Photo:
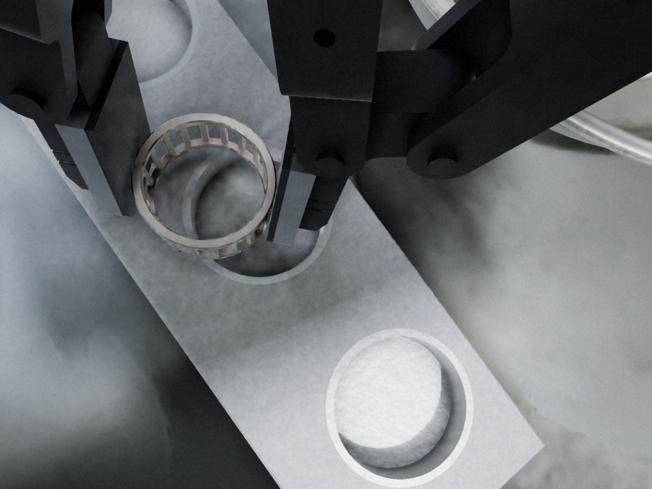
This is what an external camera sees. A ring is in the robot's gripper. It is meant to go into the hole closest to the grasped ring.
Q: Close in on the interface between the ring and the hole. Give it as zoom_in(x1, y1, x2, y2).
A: zoom_in(10, 60, 390, 440)
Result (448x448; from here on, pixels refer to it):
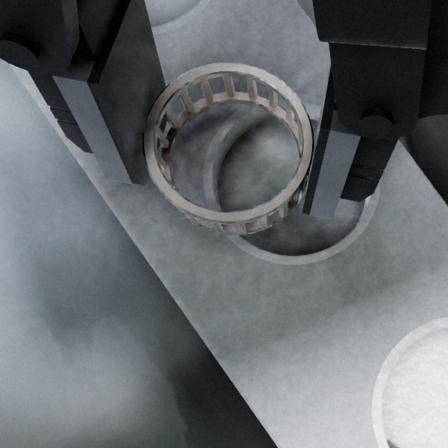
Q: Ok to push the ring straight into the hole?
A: Not yet. Move the ring 13.1 mm right and 1.7 mm toward the bottom of the picture. Then push it straight in.
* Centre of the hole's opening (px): [294, 176]
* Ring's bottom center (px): [237, 163]
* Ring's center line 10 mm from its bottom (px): [233, 151]
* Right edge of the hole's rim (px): [372, 179]
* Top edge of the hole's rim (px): [295, 101]
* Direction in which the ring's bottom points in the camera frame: [-0.16, 0.16, 0.97]
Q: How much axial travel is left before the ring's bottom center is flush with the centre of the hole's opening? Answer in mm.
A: Hard to tell from nearly end-on: probably 0 to 13 mm. A look from the side would help.
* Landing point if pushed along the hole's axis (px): [238, 167]
